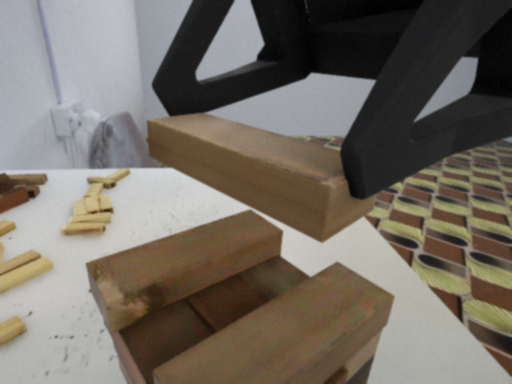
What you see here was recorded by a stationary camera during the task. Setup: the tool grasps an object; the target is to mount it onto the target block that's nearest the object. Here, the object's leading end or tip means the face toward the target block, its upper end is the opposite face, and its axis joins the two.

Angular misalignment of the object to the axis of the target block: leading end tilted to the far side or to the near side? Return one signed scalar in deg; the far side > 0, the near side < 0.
0
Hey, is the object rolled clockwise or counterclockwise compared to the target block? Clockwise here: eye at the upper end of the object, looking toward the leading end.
counterclockwise
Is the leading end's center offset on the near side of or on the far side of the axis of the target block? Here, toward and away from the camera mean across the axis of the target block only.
far side
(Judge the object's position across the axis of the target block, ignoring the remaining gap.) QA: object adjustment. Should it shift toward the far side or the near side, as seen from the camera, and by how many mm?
Near side, 2.7 mm
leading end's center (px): (244, 179)
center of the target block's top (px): (237, 308)
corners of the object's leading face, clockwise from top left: (148, 156), (202, 145), (373, 210), (322, 244)
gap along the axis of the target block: 46.2 mm
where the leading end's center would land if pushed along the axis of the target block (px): (240, 302)
